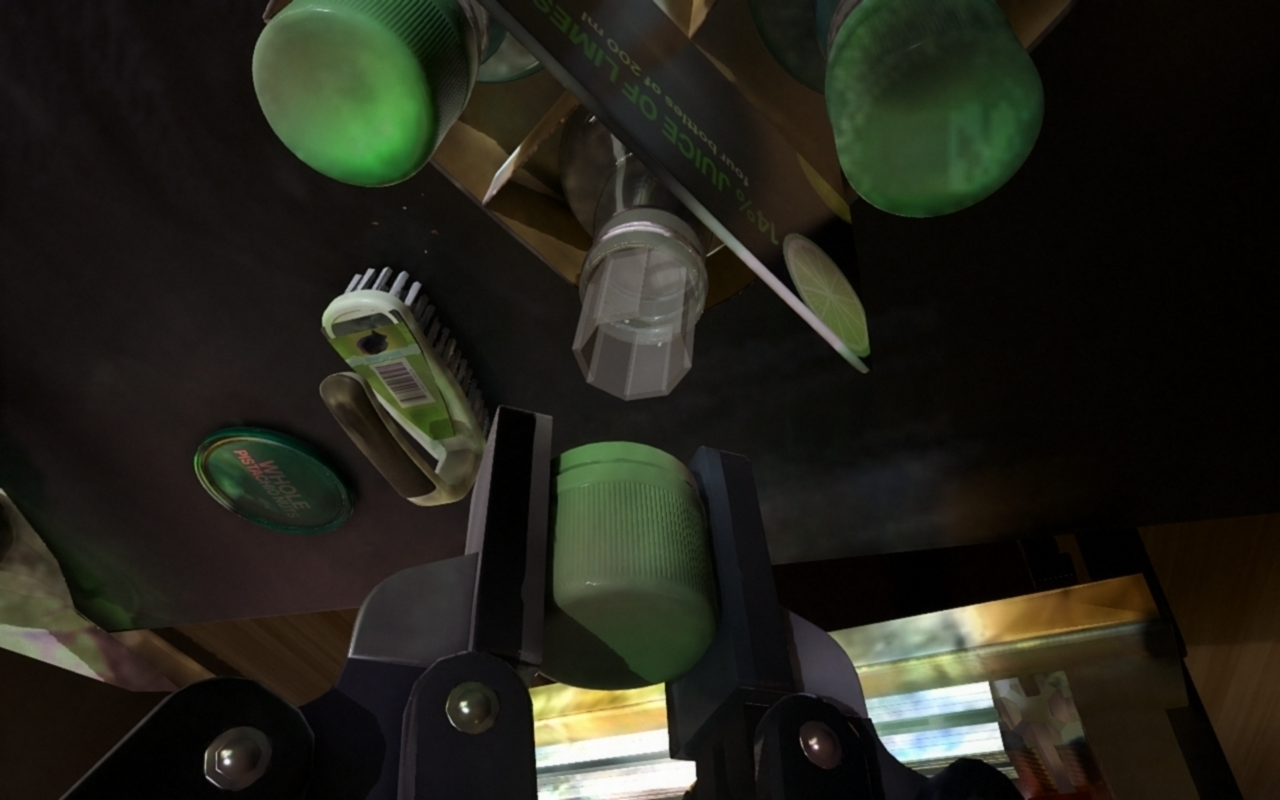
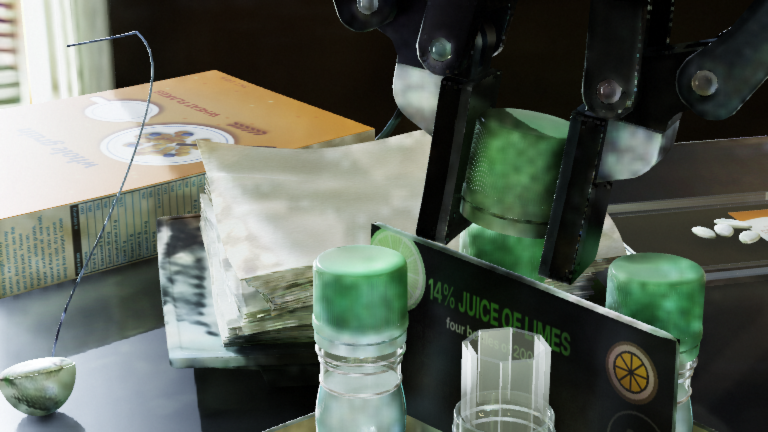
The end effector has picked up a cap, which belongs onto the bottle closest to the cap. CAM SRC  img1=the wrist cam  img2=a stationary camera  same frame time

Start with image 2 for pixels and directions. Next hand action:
Swing the cap's rear end 9° to the left, pivoting on its leading end. Then guide it straight on.
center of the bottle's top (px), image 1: [631, 358]
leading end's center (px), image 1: [612, 501]
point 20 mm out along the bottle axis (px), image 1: [617, 443]
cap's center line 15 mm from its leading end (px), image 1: [616, 590]
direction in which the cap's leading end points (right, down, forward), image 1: [-0.06, -0.67, 0.74]
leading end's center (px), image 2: [513, 219]
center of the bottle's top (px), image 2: [506, 345]
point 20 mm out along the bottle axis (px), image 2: [509, 265]
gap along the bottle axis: 3.1 cm
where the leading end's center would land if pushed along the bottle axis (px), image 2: [508, 345]
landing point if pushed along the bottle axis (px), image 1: [634, 358]
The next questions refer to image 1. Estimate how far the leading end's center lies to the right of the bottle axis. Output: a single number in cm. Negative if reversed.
0.1
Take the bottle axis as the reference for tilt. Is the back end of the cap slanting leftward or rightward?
It slants rightward.
